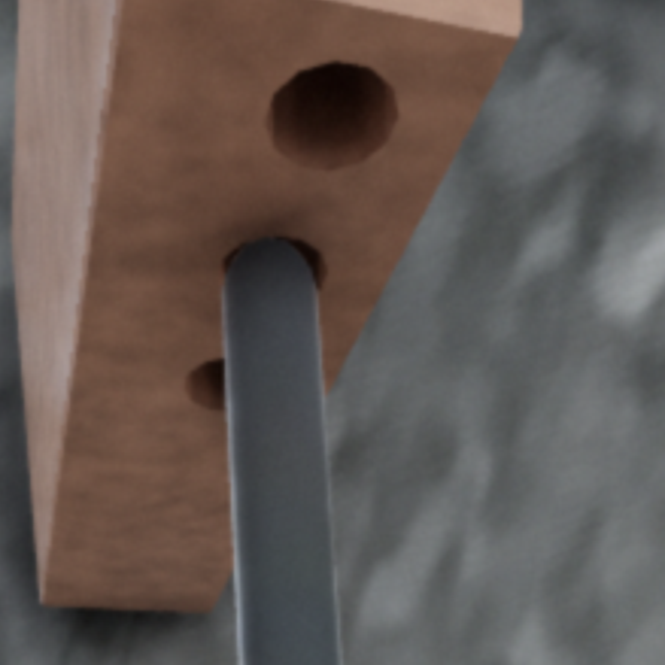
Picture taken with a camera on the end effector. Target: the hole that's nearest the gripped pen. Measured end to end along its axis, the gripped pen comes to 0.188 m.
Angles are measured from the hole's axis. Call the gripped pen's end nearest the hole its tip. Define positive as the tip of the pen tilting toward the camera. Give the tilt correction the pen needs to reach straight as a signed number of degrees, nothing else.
16
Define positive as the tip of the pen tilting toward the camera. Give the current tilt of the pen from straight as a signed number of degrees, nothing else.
-16
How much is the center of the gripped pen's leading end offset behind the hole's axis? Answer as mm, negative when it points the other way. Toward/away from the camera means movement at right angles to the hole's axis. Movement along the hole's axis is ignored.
-3
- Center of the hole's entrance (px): (272, 275)
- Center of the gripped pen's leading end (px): (267, 273)
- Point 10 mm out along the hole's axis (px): (280, 404)
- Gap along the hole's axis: 2 mm
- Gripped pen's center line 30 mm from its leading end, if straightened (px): (289, 664)
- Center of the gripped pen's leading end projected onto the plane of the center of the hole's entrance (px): (266, 251)
